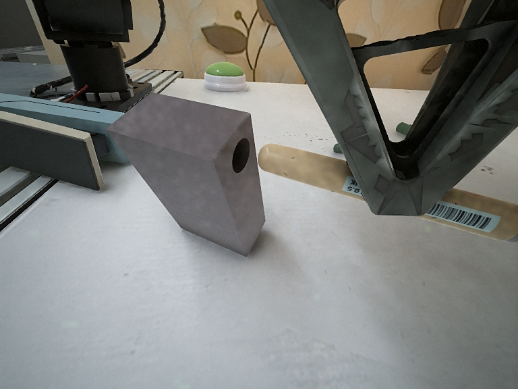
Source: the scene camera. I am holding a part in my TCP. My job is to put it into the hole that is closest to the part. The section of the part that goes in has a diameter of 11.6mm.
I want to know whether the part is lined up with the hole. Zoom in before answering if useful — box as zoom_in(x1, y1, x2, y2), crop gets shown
zoom_in(170, 40, 380, 250)
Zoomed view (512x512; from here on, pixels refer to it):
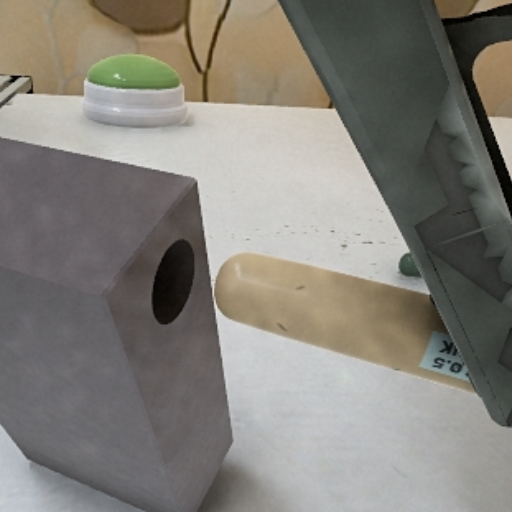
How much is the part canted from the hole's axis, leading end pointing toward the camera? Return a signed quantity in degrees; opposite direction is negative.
10.3
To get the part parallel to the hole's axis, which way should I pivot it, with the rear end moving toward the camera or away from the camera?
toward
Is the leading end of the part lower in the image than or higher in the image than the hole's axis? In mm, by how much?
higher, 2 mm
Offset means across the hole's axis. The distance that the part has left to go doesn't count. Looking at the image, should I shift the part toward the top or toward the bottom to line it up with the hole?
Shift it toward the bottom of the image.
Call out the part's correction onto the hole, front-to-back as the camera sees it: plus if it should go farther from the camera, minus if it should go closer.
-5 mm
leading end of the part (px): [217, 280]
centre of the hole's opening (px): [174, 282]
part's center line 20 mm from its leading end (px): [349, 316]
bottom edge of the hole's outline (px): [163, 324]
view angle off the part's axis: 78.6 degrees
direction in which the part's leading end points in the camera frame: [-0.95, -0.28, 0.15]
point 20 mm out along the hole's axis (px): [306, 320]
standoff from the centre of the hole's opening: 4 mm
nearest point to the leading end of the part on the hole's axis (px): [201, 290]
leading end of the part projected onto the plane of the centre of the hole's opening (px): [191, 273]
